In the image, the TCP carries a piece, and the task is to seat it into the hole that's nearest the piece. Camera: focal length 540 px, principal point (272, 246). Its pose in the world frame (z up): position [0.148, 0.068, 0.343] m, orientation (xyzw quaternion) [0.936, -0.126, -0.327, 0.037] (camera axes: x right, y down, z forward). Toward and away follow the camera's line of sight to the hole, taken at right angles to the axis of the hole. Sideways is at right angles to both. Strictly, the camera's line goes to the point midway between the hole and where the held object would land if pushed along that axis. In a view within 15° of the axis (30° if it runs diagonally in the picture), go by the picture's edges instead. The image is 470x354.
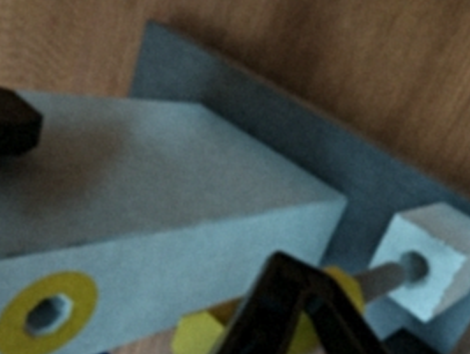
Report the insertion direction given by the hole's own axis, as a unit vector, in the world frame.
[0.00, 0.00, -1.00]
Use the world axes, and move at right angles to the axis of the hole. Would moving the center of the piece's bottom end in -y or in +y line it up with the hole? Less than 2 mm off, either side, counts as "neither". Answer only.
neither
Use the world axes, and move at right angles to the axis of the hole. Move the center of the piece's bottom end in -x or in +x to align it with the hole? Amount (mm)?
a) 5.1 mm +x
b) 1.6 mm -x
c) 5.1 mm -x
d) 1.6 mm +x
b
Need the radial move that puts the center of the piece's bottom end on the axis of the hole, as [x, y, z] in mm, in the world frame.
[-1.6, -0.6, 0.0]
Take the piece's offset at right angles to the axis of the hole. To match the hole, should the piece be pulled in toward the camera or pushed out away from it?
Pushed out
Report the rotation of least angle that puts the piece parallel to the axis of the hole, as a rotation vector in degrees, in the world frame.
[0, 0, 0]
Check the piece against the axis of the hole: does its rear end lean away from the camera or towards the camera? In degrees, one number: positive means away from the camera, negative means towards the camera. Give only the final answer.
0
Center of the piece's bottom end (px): (399, 271)
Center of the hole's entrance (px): (410, 267)
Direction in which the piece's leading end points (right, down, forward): [0.61, -0.15, 0.78]
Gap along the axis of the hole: 11.1 mm
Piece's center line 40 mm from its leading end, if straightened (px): (325, 305)
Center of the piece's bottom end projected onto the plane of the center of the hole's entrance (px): (415, 264)
